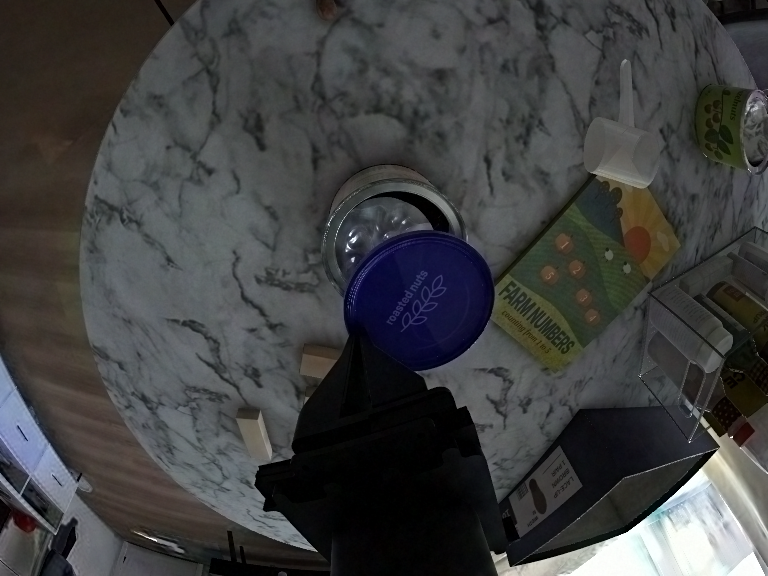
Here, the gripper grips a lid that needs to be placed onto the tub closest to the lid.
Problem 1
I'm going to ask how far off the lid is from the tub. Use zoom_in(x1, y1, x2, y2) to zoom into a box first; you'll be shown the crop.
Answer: zoom_in(210, 90, 590, 470)
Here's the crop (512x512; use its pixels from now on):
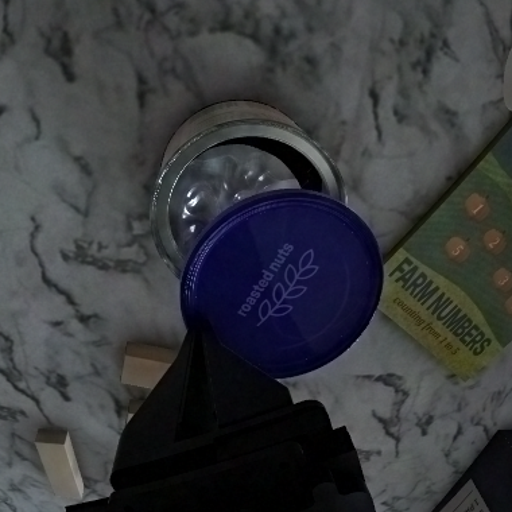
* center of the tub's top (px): (250, 218)
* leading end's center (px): (283, 288)
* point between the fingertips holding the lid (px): (204, 334)
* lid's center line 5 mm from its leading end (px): (286, 294)
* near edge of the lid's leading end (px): (253, 193)
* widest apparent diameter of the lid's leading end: 205 px
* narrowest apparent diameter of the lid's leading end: 177 px
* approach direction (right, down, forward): [-0.08, -0.47, 0.88]
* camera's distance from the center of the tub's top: 19.6 cm
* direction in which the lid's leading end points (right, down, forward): [-0.13, -0.41, 0.90]
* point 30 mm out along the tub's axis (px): (259, 249)
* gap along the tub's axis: 13.9 mm
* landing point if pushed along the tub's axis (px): (278, 272)
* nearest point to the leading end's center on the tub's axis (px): (254, 232)
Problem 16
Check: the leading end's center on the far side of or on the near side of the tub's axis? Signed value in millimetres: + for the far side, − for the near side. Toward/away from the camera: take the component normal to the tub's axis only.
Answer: 29.0
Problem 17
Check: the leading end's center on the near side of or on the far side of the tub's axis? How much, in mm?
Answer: far side, 29.0 mm
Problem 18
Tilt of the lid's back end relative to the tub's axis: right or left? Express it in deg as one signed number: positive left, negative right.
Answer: -4
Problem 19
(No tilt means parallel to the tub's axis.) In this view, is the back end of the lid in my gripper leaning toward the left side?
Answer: No
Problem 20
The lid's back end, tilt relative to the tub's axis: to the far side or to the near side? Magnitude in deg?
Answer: near side, 2 deg
